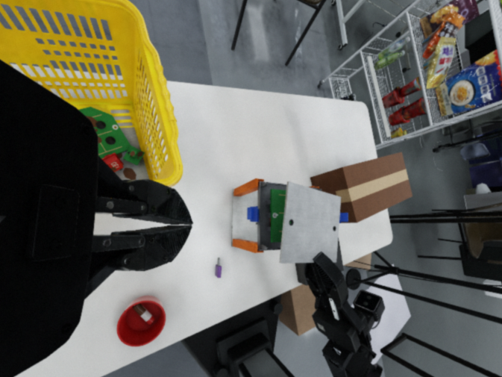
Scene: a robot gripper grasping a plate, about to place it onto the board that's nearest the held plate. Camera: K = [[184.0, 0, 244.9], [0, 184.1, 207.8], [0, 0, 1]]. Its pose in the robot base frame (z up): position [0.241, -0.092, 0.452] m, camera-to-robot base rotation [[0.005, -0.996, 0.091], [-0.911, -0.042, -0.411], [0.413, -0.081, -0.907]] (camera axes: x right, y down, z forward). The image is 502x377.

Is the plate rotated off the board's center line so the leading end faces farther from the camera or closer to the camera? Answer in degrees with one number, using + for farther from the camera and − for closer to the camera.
-7
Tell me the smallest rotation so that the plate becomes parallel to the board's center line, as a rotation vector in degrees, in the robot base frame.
[-7, 4, 0]
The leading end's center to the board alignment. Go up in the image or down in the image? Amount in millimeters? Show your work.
Leading end at [313, 225], board at [298, 216]
Gap along the axis ≈ 45.6 mm
Pushed straight on, it lands at [295, 225]
Its miss has a component of 9.4 px down in the image
Scale that way ≈ 0.5 px/mm
Offset = 9.4 / 0.5 = 18.8 mm
So: Up, 18.8 mm
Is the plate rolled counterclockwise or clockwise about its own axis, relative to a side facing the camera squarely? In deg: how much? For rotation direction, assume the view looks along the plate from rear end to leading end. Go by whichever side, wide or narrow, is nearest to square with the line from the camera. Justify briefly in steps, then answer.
Across its leading end, its midline runs from [310, 262] to [316, 190]
Square to the camera, that would run from [311, 262] to [315, 190]
So it's rolled about 2° clockwise
So: Clockwise, 2°
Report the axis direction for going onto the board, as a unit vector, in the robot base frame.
[0.00, 0.00, -1.00]
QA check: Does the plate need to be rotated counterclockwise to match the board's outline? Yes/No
Yes
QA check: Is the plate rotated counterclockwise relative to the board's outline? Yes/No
No
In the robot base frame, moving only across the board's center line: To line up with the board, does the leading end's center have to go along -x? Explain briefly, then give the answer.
Move down in the image ≈ -18.7 mm, along [-1.00, -0.04, 0.00]
Move farther from the camera ≈ 8.5 mm, along [0.04, -1.00, 0.00]
x: -18.7 × -1.0 + 8.5 × 0.04 = 19.0 mm
So: No
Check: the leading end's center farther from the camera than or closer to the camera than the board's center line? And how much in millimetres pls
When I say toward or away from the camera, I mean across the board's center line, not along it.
Unclear from this view: somewhere between 18.0 mm closer and 7.0 mm closer. I'd look again from closer, or from another side.
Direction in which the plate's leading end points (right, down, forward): [-0.52, 0.01, 0.86]
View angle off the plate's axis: 52°
